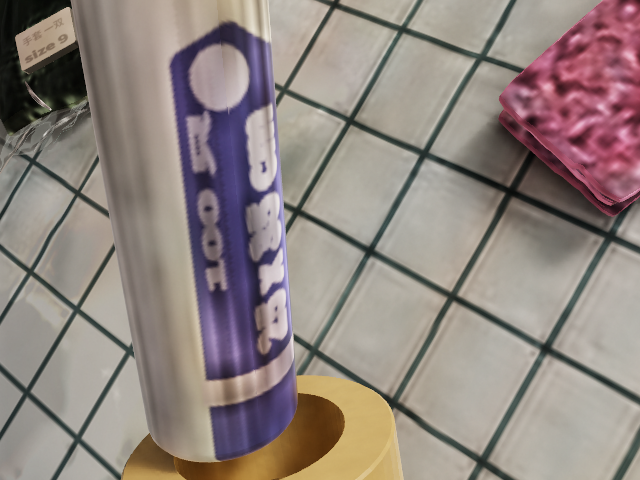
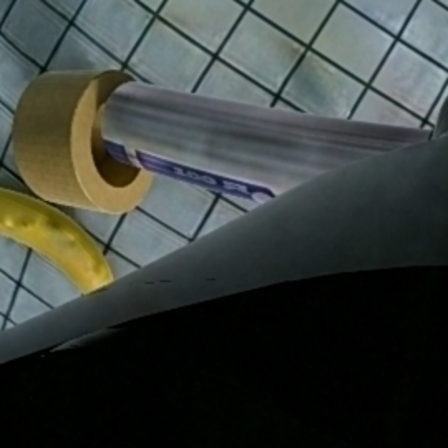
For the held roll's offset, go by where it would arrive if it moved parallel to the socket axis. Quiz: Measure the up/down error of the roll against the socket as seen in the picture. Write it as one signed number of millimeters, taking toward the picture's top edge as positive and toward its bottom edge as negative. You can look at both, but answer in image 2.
+10.1 mm
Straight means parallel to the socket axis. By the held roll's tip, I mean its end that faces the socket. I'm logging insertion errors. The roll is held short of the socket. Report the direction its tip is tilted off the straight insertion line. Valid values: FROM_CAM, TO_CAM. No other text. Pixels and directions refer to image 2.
FROM_CAM
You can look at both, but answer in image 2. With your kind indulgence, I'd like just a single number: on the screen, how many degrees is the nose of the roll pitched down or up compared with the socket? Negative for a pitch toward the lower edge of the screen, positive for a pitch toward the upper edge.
+10°
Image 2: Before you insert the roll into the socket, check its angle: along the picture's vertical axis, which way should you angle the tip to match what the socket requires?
Down
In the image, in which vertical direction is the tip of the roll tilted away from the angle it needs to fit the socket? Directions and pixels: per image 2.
Up
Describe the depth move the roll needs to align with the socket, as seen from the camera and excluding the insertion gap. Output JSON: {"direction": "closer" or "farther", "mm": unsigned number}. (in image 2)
{"direction": "closer", "mm": 0.6}
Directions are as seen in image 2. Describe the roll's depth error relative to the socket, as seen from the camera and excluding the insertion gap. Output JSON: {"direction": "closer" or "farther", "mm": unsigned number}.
{"direction": "farther", "mm": 0.6}
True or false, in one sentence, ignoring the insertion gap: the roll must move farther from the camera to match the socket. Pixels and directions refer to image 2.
False, it must not move farther from the camera.
